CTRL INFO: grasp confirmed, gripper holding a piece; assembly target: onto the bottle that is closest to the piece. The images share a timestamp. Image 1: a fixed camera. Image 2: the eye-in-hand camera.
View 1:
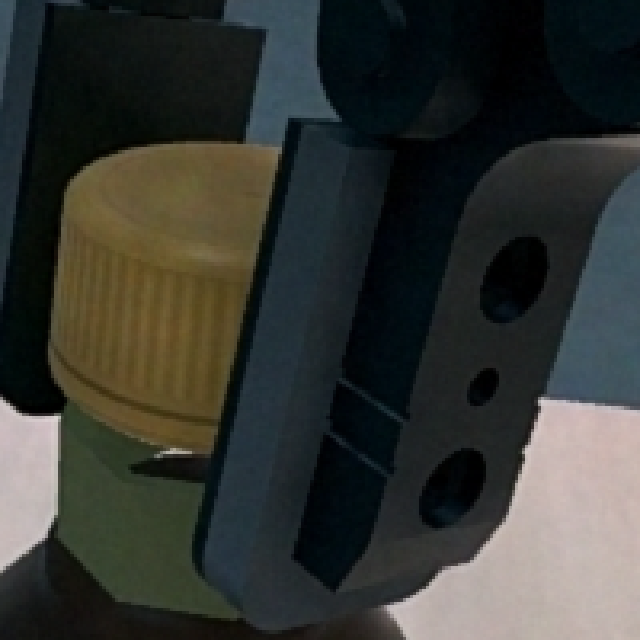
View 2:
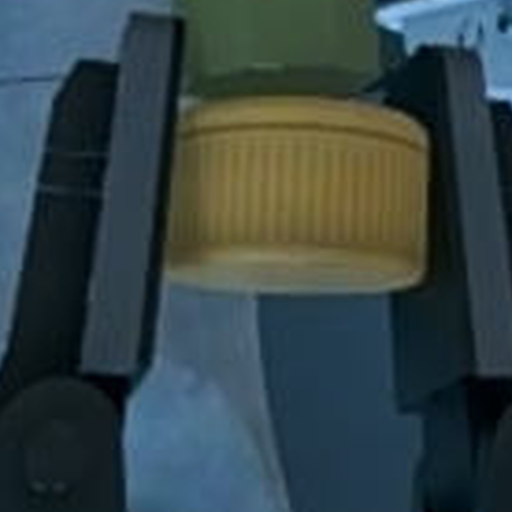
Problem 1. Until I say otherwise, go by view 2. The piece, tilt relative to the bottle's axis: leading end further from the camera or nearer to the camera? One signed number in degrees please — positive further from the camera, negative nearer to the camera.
5
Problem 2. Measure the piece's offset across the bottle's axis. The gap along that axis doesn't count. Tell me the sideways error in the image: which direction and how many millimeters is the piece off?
Right, 2.5 mm
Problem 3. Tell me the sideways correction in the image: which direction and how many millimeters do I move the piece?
Left, 2.5 mm
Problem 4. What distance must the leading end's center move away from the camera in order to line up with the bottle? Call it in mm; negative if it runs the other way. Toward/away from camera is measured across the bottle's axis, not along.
0.1
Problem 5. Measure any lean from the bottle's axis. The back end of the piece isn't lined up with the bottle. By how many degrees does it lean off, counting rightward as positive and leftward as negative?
-5°
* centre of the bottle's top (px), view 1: (208, 409)
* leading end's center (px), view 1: (235, 373)
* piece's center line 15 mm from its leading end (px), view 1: (250, 210)
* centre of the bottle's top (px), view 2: (274, 86)
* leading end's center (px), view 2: (296, 128)
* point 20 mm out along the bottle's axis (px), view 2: (278, 268)
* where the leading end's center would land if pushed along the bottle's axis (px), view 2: (294, 85)
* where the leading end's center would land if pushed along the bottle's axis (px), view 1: (231, 421)
